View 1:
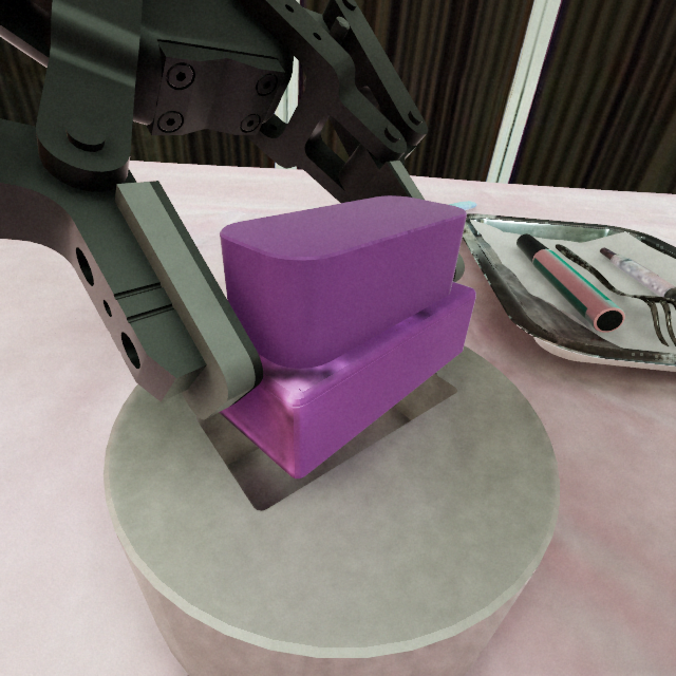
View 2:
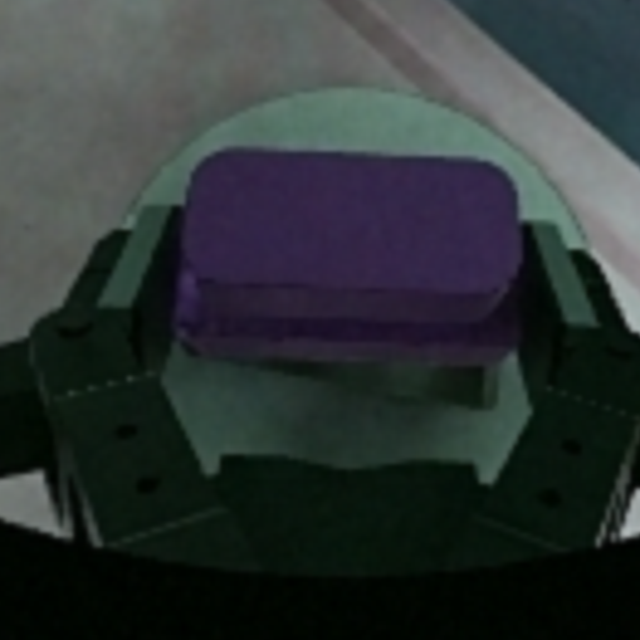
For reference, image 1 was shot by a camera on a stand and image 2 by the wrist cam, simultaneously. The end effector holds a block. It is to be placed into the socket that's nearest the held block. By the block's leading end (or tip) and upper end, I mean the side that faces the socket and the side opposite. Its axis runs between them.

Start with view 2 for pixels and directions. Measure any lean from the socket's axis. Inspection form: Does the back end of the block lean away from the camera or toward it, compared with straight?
The back end leans 2° toward the camera.
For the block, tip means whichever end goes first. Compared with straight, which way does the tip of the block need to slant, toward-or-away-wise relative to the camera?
Toward the camera
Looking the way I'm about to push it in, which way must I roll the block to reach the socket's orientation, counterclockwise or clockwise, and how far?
Clockwise, 8°.
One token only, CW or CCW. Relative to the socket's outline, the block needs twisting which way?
CW
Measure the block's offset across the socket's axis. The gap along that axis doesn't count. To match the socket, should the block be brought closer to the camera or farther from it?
Closer
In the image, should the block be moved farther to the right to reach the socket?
Yes
